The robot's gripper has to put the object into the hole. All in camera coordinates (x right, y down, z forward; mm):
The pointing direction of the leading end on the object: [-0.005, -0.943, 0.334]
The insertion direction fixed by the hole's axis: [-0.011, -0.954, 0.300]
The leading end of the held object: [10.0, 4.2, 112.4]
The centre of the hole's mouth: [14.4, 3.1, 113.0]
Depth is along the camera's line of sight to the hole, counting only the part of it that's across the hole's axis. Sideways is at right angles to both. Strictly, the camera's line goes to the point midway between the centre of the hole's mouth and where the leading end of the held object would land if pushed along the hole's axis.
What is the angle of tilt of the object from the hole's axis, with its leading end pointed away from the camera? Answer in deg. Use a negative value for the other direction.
2

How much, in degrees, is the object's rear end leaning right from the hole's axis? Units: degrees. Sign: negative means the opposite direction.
0

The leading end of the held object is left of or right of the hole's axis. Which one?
Left

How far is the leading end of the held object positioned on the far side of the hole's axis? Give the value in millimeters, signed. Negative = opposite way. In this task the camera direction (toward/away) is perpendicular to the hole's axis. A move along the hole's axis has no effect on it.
-1
